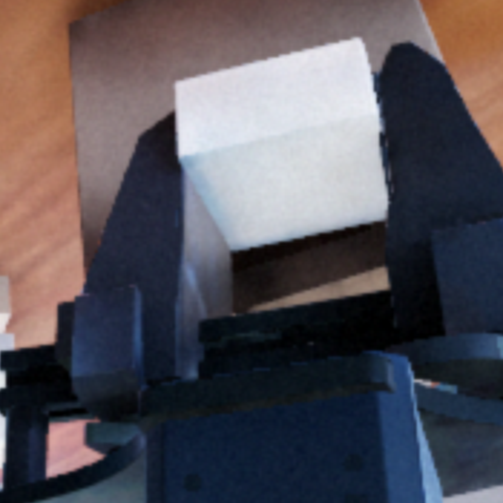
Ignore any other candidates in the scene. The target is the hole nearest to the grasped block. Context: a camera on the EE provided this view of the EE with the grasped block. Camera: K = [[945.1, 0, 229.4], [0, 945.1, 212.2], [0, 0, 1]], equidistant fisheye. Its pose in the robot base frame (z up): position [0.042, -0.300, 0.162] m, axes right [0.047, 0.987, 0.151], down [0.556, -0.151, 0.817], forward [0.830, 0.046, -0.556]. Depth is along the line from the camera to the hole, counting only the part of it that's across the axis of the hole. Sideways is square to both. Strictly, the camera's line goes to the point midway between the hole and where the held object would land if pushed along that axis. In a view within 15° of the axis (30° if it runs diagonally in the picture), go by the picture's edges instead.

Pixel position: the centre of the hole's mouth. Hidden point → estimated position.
(277, 217)

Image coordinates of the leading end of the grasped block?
(311, 197)

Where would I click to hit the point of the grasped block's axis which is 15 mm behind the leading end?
(292, 149)

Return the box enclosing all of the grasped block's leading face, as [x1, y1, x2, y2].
[225, 144, 403, 253]

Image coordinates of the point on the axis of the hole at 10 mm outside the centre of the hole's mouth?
(260, 189)

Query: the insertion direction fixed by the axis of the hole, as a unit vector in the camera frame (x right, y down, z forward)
[0.33, 0.49, 0.81]

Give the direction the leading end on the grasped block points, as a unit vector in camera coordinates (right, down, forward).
[0.28, 0.52, 0.81]

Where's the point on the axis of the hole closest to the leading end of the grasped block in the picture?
(274, 212)

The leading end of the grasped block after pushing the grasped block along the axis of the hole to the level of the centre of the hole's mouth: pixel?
(314, 203)

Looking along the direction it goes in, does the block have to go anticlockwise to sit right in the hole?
Yes

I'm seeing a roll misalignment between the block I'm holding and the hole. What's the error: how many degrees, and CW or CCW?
4.7° CW

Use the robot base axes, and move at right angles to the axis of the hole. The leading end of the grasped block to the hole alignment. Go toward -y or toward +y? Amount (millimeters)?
-y, 7 mm

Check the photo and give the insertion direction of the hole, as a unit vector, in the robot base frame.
[0.96, 0.29, 0.00]

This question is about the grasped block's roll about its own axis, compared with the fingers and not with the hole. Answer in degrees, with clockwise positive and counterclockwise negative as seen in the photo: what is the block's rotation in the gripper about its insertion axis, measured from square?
-1.9°

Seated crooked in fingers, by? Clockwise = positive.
-1.9°

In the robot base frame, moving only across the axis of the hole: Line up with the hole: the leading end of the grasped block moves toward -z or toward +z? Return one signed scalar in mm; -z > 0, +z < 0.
0

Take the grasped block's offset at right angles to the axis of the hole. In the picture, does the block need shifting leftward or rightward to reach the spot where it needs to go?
It needs shifting leftward.

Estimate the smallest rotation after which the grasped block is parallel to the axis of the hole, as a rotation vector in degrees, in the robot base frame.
[0, 1, 3]

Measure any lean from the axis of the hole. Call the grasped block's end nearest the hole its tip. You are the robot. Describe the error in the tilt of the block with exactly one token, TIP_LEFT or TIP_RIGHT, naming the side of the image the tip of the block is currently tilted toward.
TIP_LEFT

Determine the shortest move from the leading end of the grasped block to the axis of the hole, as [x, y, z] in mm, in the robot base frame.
[2.0, -6.7, 0.4]
